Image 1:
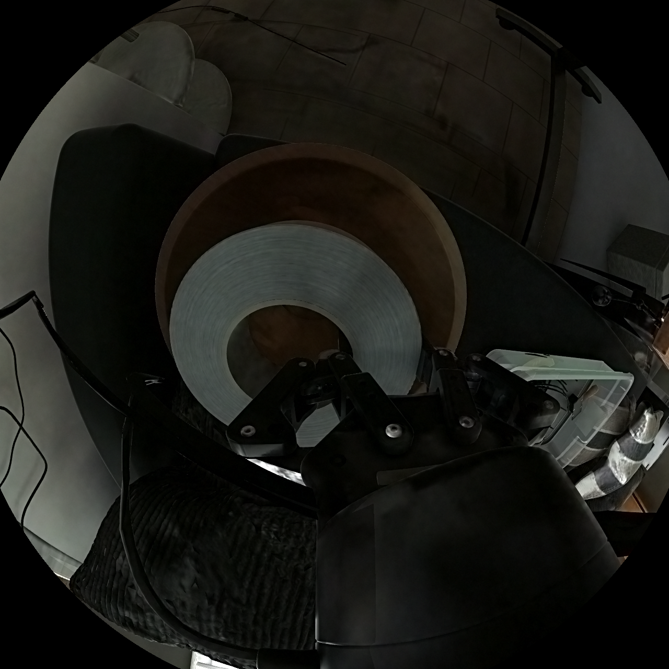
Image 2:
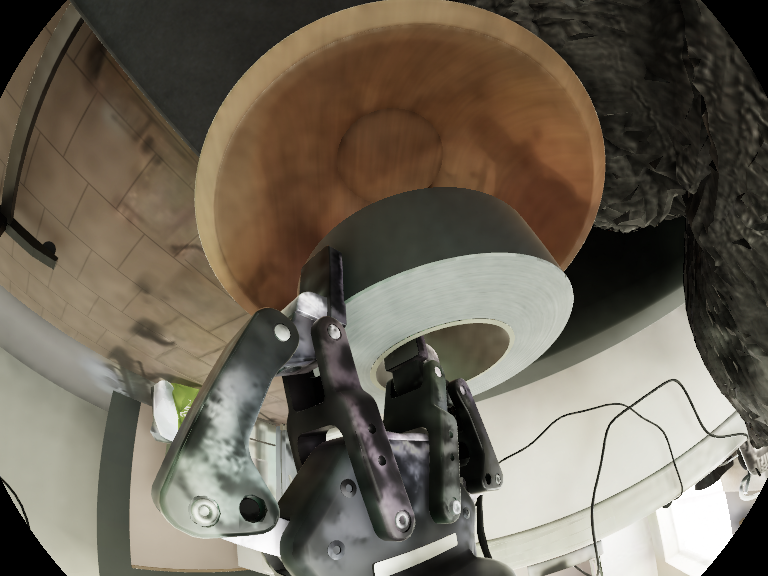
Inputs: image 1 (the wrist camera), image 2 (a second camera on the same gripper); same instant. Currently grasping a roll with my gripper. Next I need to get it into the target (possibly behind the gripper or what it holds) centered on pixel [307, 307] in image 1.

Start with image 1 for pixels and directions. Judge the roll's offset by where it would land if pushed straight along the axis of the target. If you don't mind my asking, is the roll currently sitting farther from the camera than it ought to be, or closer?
closer
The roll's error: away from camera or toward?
Toward the camera.
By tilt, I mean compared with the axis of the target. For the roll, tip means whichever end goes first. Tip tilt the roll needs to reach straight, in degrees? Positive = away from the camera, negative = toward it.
+1.7°
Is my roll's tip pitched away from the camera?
No.
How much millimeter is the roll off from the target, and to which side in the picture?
3.7 mm to the left
